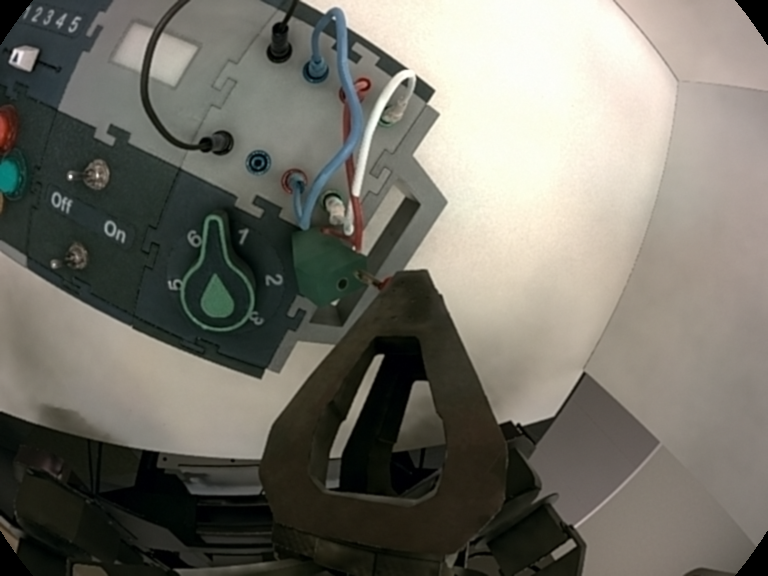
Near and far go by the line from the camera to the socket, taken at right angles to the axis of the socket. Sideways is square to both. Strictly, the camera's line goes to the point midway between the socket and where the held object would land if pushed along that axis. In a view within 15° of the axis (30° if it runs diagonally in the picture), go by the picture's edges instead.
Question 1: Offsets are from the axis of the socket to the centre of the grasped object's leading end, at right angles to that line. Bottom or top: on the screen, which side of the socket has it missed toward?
top

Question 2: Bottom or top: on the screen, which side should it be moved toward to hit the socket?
bottom

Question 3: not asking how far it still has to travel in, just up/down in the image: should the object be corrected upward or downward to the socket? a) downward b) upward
a

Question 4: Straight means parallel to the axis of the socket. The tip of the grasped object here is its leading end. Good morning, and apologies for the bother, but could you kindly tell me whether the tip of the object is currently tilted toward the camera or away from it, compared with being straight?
Toward
